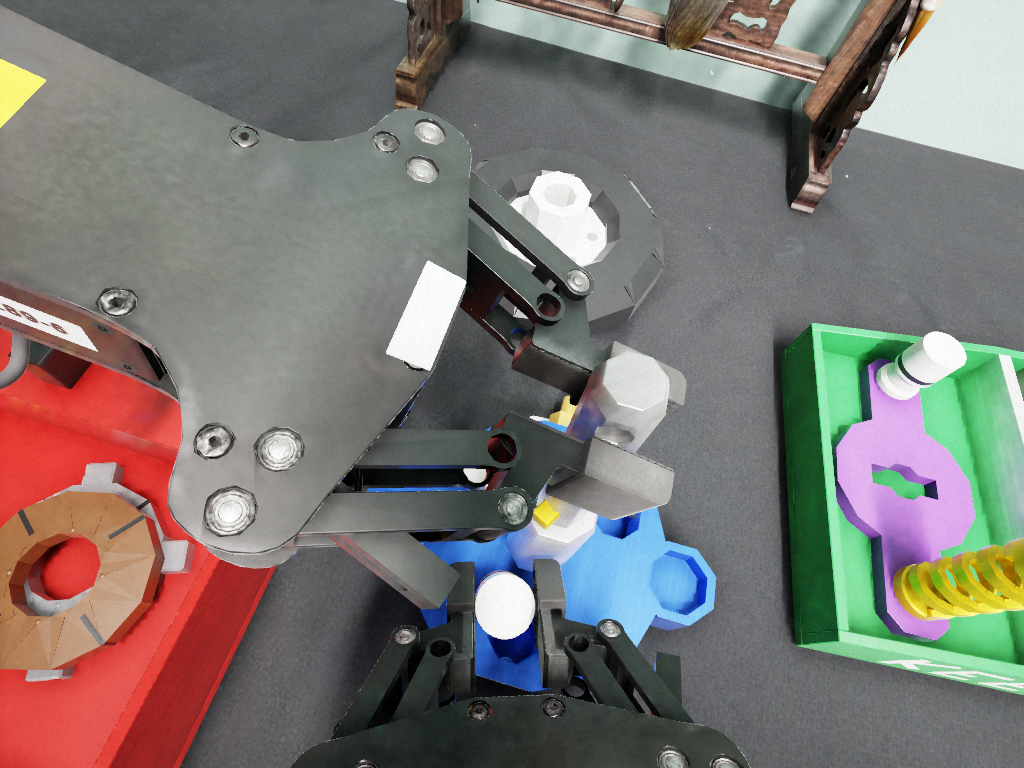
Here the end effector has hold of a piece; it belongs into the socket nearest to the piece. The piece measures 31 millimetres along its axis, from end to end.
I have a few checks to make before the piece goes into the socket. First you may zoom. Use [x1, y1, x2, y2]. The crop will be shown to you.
[380, 510, 570, 700]
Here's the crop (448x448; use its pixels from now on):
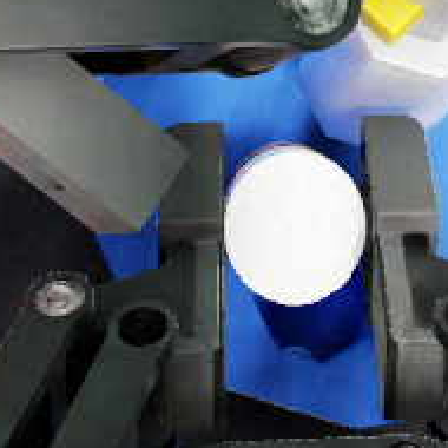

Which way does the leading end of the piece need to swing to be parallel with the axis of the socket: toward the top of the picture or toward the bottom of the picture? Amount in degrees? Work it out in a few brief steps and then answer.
Leading end at (284, 206)
30 mm back along its center line: (294, 225)
If it were straight, that would be at (301, 176)
The difference has a component of 48.5 px toward the bottom of the picture
At about 8.41 px/mm, that's 48.5 / 8.41 = 5.8 mm
Its back end leans asin(5.8 / 30) = 11° that way, so its leading end points toward the top of the picture
=> down, 11°

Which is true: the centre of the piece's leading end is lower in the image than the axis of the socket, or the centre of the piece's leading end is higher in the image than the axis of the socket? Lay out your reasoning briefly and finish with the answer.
Leading end at (284, 206), socket at (320, 288)
Gap along the axis ≈ 5.8 mm
Pushed straight in, it lands at (282, 211)
Its miss has a component of 77.2 px toward the top of the picture
Scale that way ≈ 7.21 px/mm
Offset = 77.2 / 7.21 = 10.7 mm
=> higher

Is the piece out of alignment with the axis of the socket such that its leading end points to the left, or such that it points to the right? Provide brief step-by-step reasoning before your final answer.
Leading end at (284, 206)
30 mm back along its center line: (294, 225)
If it were straight, that would be at (301, 176)
The difference has a component of 6.3 px to the left
At about 7.88 px/mm, that's 6.3 / 7.88 = 0.8 mm
Its back end leans asin(0.8 / 30) = 2° that way, so its leading end points to the right
=> right

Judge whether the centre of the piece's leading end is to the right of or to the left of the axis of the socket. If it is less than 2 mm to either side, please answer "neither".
left
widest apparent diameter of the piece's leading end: 130 px
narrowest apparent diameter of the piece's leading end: 121 px
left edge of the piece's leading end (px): (223, 205)
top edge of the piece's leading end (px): (286, 142)
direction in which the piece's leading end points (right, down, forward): [-0.06, 0.29, 0.96]
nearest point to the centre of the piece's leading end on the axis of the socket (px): (324, 286)
